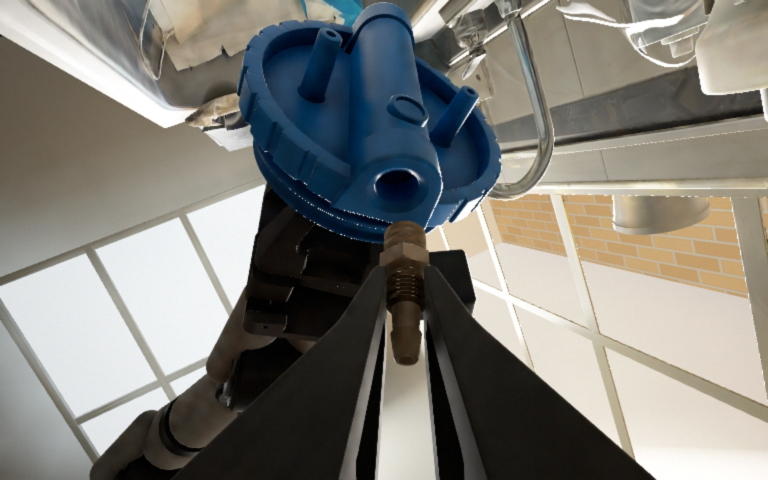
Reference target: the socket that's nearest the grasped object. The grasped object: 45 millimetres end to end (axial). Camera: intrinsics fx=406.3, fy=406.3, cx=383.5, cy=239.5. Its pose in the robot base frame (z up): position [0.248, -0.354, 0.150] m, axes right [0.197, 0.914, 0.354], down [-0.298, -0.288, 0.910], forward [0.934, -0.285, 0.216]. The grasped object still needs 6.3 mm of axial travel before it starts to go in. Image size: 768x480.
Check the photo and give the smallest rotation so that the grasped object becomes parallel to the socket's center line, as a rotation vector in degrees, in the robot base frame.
[-1, 7, -1]
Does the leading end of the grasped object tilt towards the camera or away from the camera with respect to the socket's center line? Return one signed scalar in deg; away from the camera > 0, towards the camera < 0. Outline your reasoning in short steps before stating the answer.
If it were straight, the grasped object would be seen about 50° from end-on
It's seen about 44° from end-on
Its tail end leans 50 - 44 = 6° towards the camera, so its leading end points away from the camera
Answer: 6
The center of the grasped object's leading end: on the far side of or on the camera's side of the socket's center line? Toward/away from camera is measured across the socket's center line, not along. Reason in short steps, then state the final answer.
Leading end at [404, 234], socket at [397, 191]
Gap along the axis ≈ 6.3 mm
Pushed straight in, it lands at [403, 220]
Its miss has a component of 29.0 px away from the camera
Scale that way ≈ 2.18 px/mm
Offset = 29.0 / 2.18 = 13.3 mm
Answer: Far side
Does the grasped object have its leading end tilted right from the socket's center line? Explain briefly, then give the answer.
Leading end at [404, 234]
30 mm back along its center line: [405, 311]
If it were straight, that would be at [413, 317]
The difference has a component of 6.9 px left
At about 3.66 px/mm, that's 6.9 / 3.66 = 1.9 mm
Its tail end leans asin(1.9 / 30) = 4° that way, so its leading end points right
Answer: Yes
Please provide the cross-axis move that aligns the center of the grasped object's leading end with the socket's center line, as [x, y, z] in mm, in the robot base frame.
[-7.5, 3.1, -10.6]
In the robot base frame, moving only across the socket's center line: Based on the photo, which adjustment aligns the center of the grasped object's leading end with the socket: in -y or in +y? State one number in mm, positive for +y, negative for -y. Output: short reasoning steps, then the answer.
Move right ≈ -1.1 mm, along [0.18, 0.95, 0.25]
Move away from the camera ≈ -13.3 mm, along [0.55, -0.31, 0.77]
y: -1.1 × 0.95 + -13.3 × -0.31 = 3.1 mm
Answer: 3.1
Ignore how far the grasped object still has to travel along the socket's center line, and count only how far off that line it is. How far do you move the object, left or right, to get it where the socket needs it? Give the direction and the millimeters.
1.1 mm left
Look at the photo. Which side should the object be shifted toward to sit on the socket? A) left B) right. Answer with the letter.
A
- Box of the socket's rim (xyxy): [369, 170, 425, 210]
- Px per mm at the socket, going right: 3.3
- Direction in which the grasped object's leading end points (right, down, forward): [0.03, -0.70, 0.71]
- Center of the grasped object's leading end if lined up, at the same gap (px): [398, 206]
